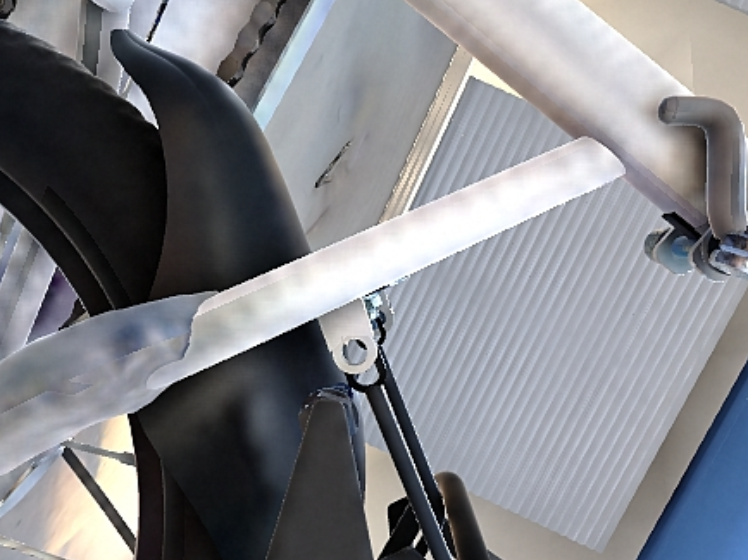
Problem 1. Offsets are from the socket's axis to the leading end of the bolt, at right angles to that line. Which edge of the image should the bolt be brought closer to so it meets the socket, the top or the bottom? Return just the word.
top
